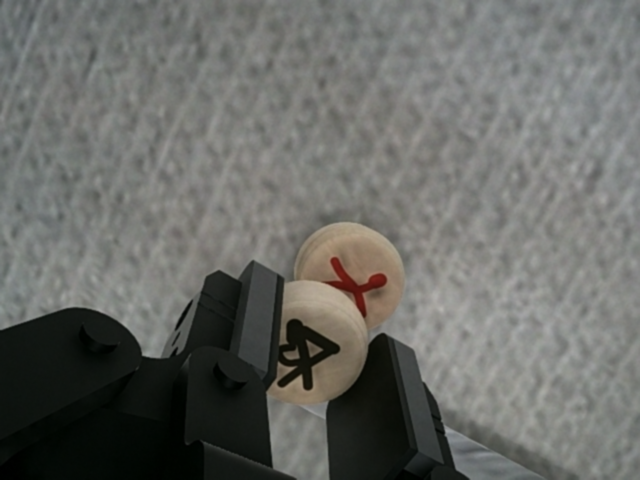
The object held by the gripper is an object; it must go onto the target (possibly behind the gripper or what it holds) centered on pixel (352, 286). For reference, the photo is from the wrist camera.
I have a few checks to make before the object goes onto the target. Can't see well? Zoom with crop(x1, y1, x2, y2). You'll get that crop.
crop(140, 70, 520, 450)
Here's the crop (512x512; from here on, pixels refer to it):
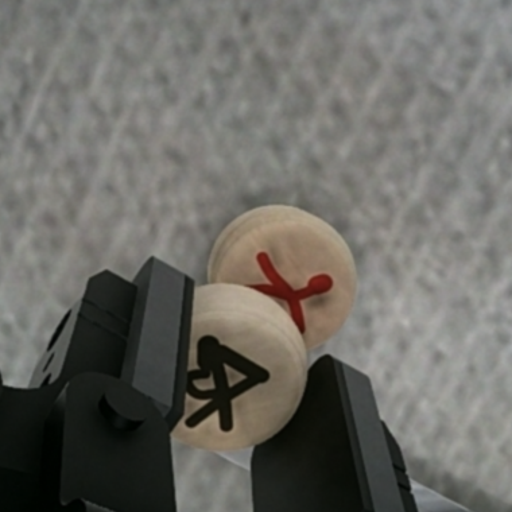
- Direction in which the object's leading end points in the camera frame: [-0.02, -0.40, 0.92]
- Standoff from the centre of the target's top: 15 mm
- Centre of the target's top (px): (286, 291)
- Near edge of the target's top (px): (276, 223)
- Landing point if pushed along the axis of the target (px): (220, 318)
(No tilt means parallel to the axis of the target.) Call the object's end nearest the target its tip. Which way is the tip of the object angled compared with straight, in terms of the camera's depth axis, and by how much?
Toward the camera, 10.7°
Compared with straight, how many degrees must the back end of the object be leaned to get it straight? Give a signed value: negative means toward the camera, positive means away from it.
-10.7°
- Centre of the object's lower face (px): (222, 348)
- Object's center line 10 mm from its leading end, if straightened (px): (223, 371)
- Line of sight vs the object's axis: 30.3°
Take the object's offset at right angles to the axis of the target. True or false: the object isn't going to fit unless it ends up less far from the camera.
True
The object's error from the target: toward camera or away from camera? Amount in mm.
Away from camera, 3 mm.
